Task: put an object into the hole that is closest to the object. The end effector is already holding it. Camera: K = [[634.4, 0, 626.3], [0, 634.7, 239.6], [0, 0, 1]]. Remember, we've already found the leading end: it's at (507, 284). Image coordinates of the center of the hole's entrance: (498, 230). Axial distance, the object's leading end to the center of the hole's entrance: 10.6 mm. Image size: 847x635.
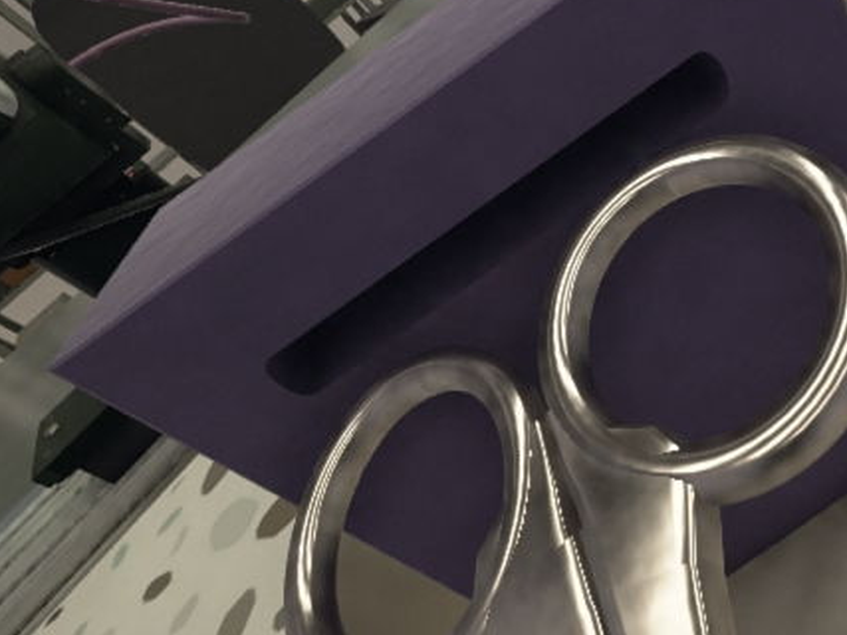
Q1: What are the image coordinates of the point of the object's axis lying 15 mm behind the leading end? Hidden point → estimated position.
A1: (551, 417)

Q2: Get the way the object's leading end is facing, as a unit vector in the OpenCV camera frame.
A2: [-0.35, -0.61, 0.71]

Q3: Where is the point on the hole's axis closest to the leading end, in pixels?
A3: (513, 284)

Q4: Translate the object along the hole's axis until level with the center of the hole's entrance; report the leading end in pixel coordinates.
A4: (493, 230)

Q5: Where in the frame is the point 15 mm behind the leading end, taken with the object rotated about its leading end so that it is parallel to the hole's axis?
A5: (537, 396)

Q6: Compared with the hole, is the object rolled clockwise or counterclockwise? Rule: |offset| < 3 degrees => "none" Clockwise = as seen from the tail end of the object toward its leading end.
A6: counterclockwise

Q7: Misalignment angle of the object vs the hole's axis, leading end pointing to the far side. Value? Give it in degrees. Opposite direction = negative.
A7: -10

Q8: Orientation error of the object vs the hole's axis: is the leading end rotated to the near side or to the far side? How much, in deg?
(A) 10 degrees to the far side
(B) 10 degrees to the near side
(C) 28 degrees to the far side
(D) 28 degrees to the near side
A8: B

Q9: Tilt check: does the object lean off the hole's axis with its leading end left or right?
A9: left

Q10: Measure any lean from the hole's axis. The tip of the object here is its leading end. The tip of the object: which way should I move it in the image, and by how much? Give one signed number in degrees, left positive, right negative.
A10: -2°
